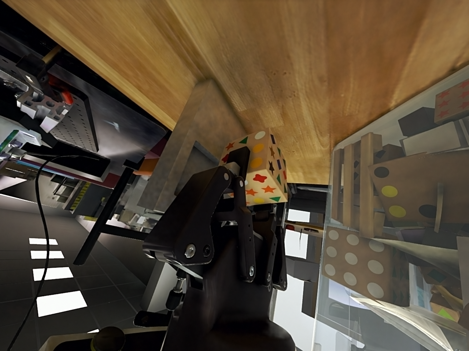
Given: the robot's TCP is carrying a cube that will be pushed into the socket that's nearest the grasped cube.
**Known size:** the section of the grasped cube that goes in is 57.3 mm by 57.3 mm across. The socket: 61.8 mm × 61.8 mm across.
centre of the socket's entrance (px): (204, 177)
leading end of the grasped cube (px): (232, 175)
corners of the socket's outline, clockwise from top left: (195, 139), (225, 166), (211, 209), (172, 195)
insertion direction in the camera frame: [-0.85, -0.05, 0.52]
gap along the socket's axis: 22 mm
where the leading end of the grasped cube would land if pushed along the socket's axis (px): (218, 174)
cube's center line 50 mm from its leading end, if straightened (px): (273, 177)

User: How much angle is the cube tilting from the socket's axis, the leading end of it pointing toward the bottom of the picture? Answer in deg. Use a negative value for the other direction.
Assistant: 14

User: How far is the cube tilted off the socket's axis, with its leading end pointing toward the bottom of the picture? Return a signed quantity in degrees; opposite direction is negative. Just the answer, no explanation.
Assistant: 14

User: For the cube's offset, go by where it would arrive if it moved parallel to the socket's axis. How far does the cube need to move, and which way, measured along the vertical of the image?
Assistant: 5 mm toward the bottom

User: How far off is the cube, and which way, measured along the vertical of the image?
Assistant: 5 mm toward the top

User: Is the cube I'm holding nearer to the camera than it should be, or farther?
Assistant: It's farther than it should be.

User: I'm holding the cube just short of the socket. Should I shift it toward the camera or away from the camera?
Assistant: I should shift it toward the camera.

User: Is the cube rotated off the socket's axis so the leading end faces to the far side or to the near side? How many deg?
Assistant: far side, 2°

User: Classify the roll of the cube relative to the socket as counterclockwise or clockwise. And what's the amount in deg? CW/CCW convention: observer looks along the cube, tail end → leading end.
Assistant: clockwise, 12°

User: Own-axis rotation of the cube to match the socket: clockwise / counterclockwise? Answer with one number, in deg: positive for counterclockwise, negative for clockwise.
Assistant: 12
